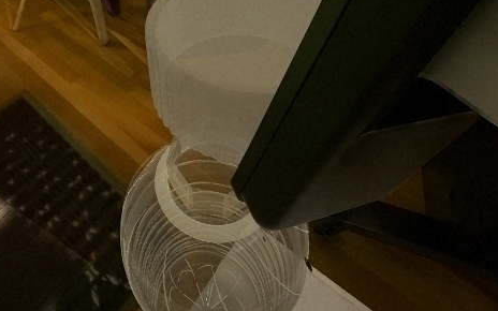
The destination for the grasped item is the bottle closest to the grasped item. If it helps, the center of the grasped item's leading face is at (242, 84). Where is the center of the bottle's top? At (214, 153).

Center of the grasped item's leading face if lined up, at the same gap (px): (219, 53)
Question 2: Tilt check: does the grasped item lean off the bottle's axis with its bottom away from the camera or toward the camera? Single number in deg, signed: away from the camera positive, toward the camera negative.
0
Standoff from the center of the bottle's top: 32.5 mm
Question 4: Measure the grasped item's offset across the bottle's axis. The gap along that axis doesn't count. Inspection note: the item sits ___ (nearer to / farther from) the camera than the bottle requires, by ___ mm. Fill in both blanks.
Nearer to, 7.2 mm
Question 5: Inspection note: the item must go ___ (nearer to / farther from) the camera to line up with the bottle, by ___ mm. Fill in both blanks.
Farther from, 7.2 mm
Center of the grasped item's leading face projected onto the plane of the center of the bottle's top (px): (230, 183)
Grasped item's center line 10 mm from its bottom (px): (249, 34)
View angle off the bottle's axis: 32°
